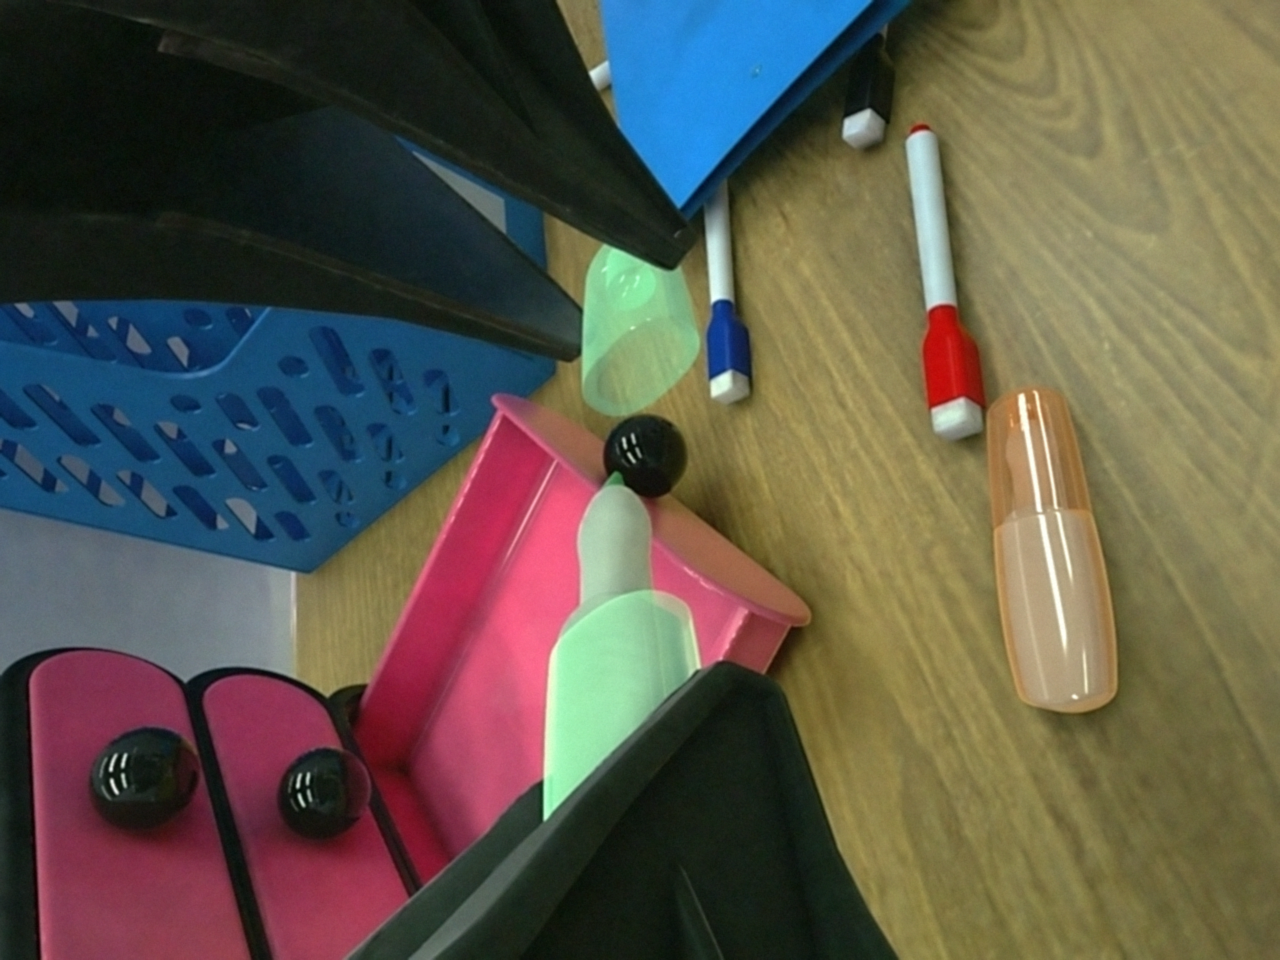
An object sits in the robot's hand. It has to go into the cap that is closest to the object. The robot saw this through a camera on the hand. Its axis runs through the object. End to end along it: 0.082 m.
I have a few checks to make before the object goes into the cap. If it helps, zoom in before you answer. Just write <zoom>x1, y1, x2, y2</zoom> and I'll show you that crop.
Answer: <zoom>370, 250, 790, 670</zoom>
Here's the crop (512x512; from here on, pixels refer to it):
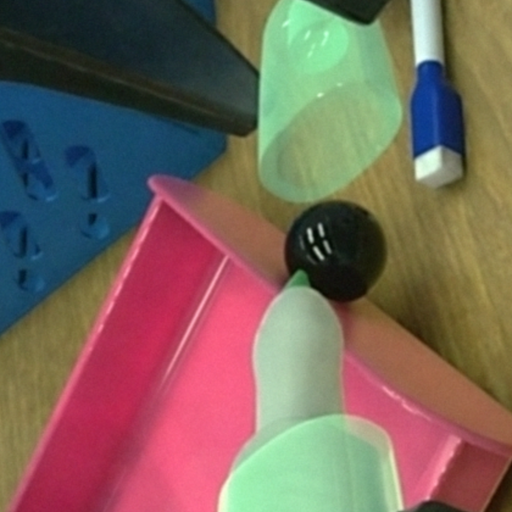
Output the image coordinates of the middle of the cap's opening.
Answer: (329, 145)
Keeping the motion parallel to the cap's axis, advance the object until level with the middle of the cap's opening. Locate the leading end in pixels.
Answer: (288, 195)
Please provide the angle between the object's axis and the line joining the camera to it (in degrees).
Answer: 45°
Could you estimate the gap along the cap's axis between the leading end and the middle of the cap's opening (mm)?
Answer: 17.6 mm
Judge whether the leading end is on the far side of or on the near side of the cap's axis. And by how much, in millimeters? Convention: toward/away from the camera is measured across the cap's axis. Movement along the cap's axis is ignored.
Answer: far side, 9.1 mm
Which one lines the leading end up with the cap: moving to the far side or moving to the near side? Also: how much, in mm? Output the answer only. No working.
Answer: near side, 9.1 mm
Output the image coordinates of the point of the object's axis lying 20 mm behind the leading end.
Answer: (299, 387)
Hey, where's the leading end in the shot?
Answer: (294, 278)
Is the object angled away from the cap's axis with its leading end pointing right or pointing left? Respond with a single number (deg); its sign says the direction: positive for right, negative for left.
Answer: 1
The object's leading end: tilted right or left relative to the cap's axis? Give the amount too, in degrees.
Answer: right, 1°
